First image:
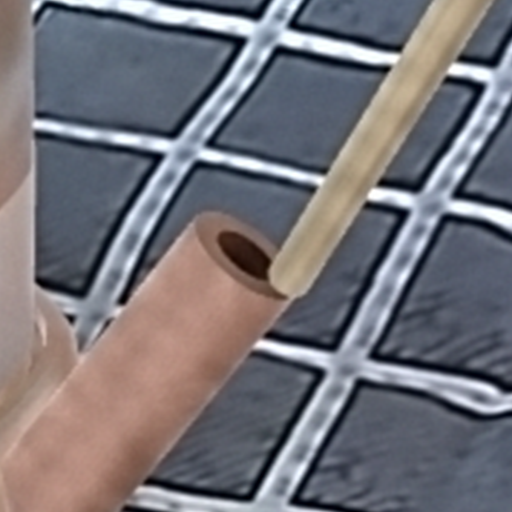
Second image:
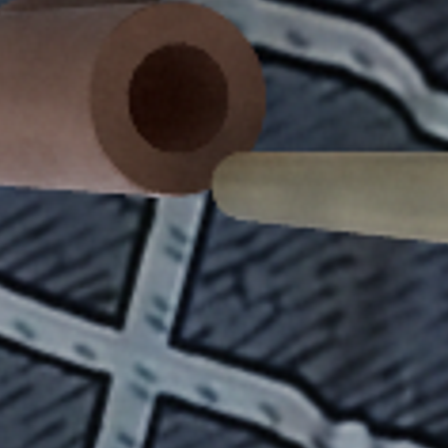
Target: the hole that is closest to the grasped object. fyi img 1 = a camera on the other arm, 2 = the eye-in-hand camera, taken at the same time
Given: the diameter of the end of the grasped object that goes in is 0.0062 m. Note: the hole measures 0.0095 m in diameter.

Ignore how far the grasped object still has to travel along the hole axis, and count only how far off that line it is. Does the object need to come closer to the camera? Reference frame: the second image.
Yes.

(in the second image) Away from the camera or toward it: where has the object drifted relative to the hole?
Away from it

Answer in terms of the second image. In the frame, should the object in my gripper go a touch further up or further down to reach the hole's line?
up

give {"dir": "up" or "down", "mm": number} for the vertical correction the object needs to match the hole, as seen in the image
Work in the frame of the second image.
{"dir": "up", "mm": 7.4}

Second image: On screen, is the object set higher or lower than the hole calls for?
lower

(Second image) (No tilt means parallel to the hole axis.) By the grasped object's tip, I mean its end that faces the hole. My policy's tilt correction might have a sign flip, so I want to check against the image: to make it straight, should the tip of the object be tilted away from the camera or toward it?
The tip should be tilted toward the camera.

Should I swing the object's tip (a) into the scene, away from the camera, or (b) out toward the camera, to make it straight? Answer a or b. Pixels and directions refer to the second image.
b

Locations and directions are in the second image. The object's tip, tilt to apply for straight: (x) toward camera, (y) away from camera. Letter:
x
